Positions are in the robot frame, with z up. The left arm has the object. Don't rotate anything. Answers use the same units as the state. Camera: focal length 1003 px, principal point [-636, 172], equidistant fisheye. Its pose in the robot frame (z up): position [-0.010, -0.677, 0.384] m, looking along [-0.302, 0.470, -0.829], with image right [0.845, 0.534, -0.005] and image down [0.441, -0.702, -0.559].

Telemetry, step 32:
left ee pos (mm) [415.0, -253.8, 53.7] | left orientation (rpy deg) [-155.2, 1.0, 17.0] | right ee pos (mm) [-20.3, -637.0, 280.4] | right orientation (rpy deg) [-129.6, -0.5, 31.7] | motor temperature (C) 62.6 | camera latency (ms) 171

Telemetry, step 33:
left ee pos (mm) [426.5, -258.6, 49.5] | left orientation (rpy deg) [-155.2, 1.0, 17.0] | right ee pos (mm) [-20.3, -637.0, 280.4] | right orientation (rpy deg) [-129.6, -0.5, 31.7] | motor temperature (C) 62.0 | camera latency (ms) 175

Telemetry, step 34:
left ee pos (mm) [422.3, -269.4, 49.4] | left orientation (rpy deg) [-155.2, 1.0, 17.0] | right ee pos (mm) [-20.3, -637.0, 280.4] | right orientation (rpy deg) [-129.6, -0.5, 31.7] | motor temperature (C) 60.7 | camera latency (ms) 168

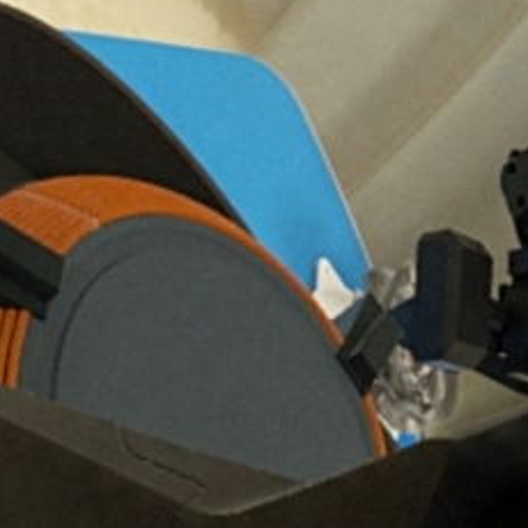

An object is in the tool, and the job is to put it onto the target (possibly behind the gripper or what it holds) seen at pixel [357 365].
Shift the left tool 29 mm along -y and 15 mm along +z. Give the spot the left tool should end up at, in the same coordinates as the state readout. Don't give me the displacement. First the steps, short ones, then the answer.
Now at [422.3, -269.4, 49.4]
Move by [0.0, -29.0, 15.0]
x: 422.3 + 0.0 = 422.3
y: -269.4 - 29.0 = -298.4
z: 49.4 + 15.0 = 64.4
=> [422.3, -298.4, 64.4]
